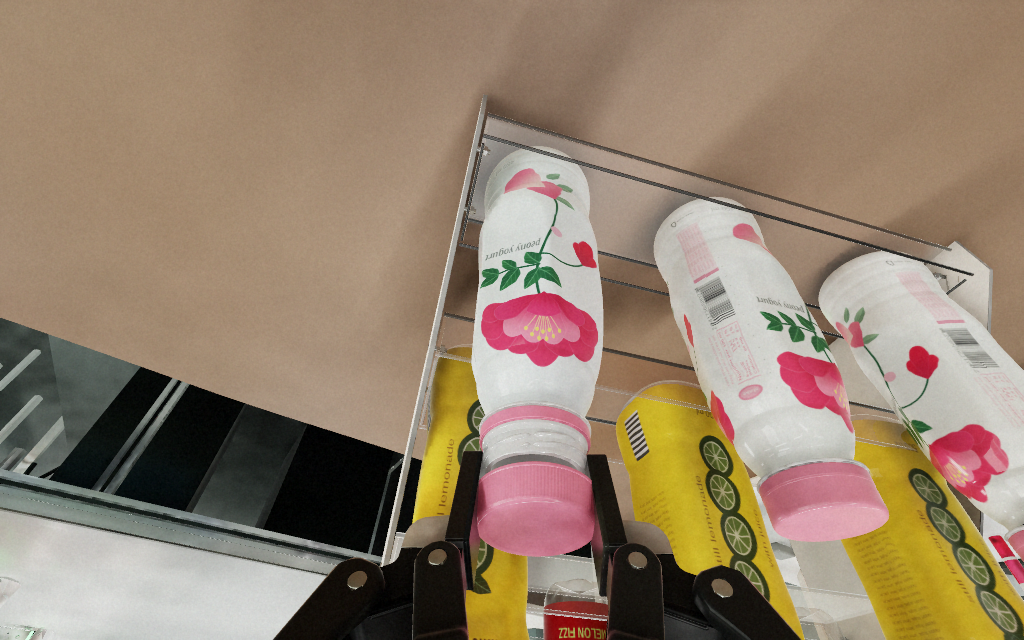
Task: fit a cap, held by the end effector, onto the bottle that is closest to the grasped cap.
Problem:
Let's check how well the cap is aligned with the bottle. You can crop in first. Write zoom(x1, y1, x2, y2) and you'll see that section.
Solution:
zoom(420, 380, 620, 580)
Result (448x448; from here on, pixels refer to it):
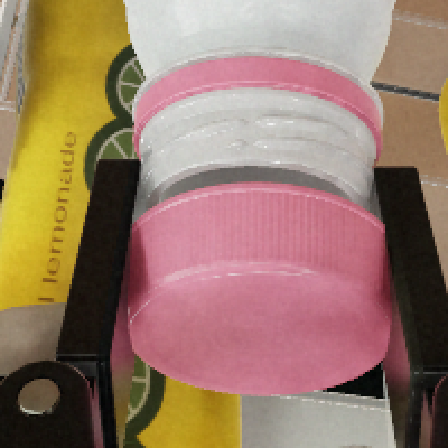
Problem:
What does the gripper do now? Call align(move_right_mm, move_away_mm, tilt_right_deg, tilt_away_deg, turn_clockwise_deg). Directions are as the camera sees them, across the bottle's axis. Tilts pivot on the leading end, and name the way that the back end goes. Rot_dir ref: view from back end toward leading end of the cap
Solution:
align(-0.4, 0.1, -1, 6, 0)
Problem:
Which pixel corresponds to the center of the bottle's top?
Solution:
(256, 214)
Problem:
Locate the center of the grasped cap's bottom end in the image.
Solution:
(258, 259)
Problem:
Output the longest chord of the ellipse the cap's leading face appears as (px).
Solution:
275 px
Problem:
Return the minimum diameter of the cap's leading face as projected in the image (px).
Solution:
142 px
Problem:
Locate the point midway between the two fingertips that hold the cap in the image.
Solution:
(258, 202)
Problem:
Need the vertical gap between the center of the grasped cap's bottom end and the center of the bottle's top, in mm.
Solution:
7.0 mm
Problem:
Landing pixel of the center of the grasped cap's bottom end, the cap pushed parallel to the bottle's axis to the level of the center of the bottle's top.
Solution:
(258, 214)
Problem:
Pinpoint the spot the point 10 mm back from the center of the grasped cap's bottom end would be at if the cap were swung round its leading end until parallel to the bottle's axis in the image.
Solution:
(258, 328)
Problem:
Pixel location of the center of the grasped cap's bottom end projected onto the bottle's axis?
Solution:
(255, 259)
